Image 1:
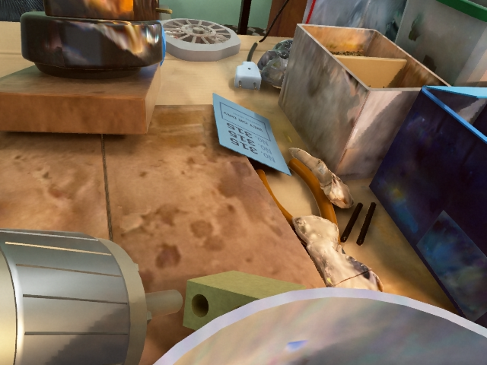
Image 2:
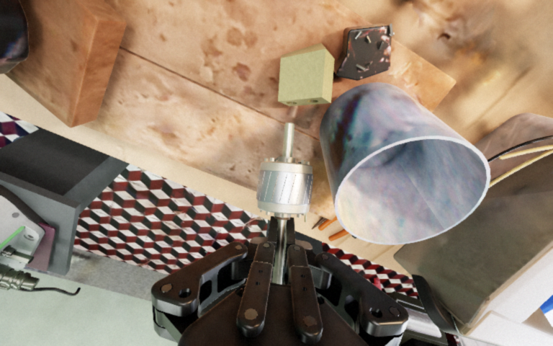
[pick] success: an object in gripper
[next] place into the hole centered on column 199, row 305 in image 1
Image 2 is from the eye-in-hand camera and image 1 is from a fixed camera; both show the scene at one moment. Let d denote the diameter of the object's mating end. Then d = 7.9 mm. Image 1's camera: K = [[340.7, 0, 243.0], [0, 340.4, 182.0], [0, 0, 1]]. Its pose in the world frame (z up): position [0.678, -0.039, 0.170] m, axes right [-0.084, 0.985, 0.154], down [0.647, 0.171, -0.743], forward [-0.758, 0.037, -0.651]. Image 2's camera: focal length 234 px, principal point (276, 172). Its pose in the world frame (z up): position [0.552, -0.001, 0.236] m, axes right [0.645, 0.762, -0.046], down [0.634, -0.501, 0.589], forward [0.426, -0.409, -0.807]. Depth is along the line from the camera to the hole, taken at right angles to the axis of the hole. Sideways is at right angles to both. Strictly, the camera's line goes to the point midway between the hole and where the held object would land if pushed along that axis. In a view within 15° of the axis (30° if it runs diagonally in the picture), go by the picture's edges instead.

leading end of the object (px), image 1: (175, 300)
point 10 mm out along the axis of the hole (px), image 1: (183, 310)
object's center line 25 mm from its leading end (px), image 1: (118, 311)
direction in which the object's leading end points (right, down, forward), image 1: [0.51, 0.17, 0.85]
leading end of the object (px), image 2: (289, 123)
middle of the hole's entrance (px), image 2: (291, 102)
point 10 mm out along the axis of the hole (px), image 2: (290, 114)
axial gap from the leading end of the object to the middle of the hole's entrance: 18.3 mm
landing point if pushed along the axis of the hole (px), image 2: (291, 100)
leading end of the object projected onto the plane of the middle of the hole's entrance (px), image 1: (207, 292)
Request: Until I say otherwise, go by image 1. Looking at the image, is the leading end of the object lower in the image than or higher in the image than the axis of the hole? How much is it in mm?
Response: higher, 4.2 mm
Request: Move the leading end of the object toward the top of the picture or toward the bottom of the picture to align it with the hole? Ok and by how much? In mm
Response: down, 4.2 mm
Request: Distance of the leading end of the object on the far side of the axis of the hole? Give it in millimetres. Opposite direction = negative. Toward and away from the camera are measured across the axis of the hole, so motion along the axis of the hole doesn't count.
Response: -5.5
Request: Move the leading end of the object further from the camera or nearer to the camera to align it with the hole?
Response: further
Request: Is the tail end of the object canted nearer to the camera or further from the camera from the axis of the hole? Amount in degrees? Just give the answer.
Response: nearer, 3°
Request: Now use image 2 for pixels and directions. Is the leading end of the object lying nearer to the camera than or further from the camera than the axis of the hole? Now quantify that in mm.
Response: nearer, 6.9 mm
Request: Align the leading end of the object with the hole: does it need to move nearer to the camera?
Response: no
